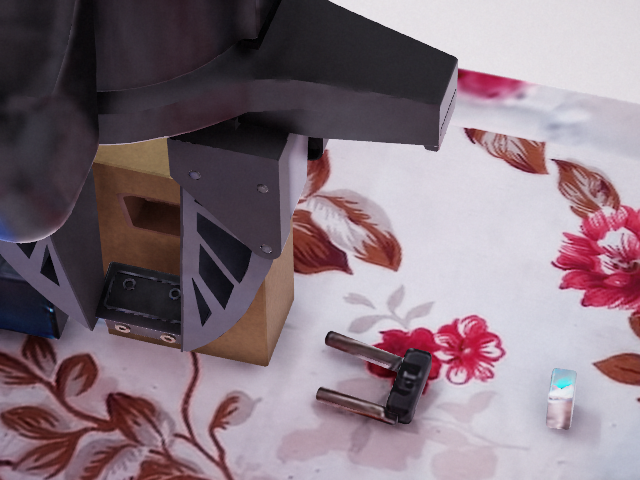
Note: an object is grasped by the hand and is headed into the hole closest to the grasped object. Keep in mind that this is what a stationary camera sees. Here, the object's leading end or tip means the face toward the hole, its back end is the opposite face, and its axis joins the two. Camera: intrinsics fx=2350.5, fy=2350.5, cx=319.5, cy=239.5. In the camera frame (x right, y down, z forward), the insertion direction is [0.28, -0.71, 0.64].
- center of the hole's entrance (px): (174,220)
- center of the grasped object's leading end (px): (162,278)
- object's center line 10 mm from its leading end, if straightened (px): (148,307)
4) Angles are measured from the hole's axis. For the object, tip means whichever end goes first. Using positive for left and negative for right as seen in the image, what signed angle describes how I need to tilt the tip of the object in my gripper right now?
-6°
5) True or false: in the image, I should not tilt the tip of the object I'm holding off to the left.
True
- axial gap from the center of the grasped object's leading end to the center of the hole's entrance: 0.0101 m
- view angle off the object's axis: 68°
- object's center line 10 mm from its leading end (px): (150,314)
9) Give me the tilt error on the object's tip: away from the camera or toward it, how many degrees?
Toward the camera, 16°
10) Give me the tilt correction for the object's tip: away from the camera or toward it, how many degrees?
Away from the camera, 16°
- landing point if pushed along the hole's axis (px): (175,249)
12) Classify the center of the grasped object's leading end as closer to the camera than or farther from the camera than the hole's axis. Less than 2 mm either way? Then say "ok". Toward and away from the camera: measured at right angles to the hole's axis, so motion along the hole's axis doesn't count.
farther
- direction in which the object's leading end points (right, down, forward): [0.26, -0.88, 0.40]
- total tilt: 17°
